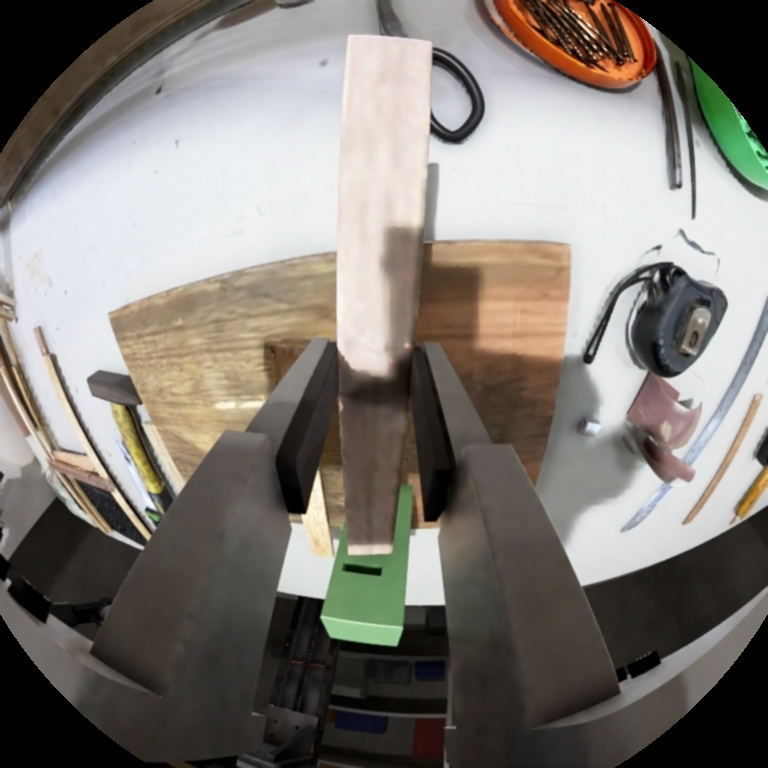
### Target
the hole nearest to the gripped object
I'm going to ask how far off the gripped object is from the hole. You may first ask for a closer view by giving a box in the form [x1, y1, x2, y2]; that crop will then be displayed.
[300, 440, 460, 600]
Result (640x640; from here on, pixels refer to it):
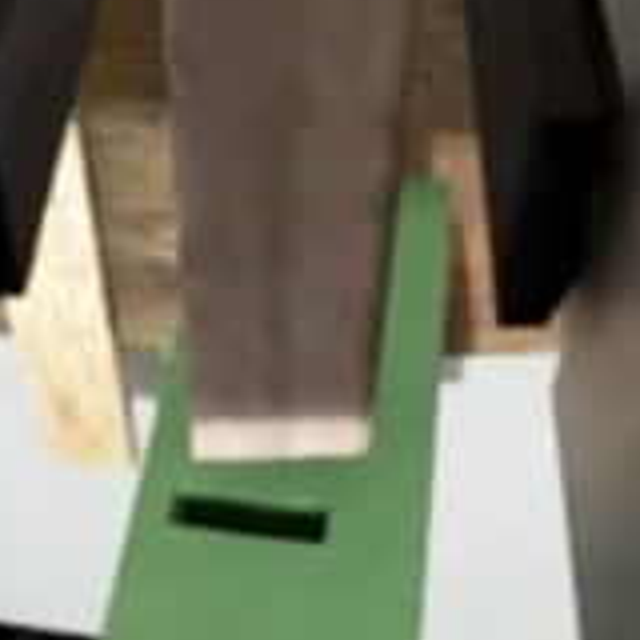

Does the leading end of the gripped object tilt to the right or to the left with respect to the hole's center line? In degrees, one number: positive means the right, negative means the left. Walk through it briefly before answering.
Leading end at (280, 438)
50 mm back along its center line: (287, 137)
If it were straight, that would be at (280, 141)
The difference has a component of 7.6 px to the right
At about 11.96 px/mm, that's 7.6 / 11.96 = 0.6 mm
Its back end leans asin(0.6 / 50) = 1° that way, so its leading end points to the left
Answer: -1

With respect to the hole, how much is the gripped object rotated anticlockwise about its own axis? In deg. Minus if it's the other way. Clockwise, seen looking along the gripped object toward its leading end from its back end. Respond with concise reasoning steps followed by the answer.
Across its leading end, its midline runs from (193, 440) to (366, 434)
Matched to the hole, that would run from (195, 426) to (366, 448)
So it's rolled about 11° anticlockwise
Answer: 11

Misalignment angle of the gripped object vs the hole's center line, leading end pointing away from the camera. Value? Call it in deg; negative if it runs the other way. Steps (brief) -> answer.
Leading end at (280, 438)
50 mm back along its center line: (287, 137)
If it were straight, that would be at (280, 141)
The difference has a component of 4.1 px further from the camera
At about 8.52 px/mm, that's 4.1 / 8.52 = 0.5 mm
Its back end leans asin(0.5 / 50) = 1° that way, so its leading end points nearer to the camera
Answer: -1

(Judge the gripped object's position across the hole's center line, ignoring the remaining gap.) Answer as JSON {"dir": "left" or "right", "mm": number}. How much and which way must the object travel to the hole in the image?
{"dir": "left", "mm": 4.0}

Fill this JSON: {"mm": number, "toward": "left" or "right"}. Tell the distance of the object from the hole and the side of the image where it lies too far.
{"mm": 4.0, "toward": "right"}

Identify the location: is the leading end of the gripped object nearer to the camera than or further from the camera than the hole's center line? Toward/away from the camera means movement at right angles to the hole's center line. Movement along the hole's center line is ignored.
Nearer

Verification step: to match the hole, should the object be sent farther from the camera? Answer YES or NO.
YES

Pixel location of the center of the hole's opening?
(249, 514)

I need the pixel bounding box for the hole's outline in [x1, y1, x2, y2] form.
[166, 483, 330, 545]

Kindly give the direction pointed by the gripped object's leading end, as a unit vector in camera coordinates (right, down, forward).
[-0.04, 0.88, 0.48]

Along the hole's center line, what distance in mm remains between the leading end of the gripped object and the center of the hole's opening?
24.4 mm

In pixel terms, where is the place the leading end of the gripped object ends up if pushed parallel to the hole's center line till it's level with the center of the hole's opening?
(281, 528)

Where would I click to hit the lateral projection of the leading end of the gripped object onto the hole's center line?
(244, 422)
